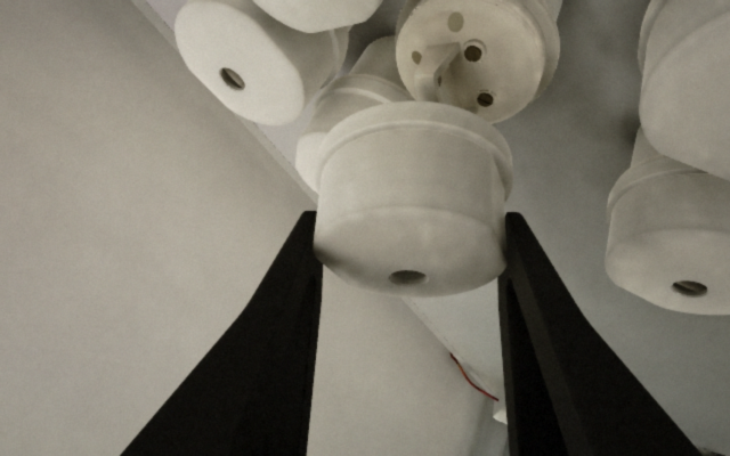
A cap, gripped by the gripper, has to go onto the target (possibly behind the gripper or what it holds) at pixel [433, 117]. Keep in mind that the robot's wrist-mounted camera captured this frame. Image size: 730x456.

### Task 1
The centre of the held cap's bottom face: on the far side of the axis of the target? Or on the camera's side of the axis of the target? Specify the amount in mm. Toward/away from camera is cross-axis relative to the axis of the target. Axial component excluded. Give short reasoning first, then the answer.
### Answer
Leading end at [412, 171], target at [433, 117]
Gap along the axis ≈ 16.4 mm
Pushed straight on, it lands at [432, 128]
Its miss has a component of 10.3 px away from the camera
Scale that way ≈ 2.53 px/mm
Offset = 10.3 / 2.53 = 4.1 mm
Answer: far side, 4.1 mm
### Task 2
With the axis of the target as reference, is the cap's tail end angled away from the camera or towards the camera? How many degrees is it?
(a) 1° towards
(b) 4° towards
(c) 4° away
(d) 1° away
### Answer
b
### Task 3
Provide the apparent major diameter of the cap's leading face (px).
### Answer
194 px
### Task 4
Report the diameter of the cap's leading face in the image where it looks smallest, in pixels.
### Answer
120 px
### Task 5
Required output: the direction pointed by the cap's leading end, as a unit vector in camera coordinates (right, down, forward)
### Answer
[0.08, -0.86, 0.50]
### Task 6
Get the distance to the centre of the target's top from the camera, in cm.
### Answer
12.8 cm
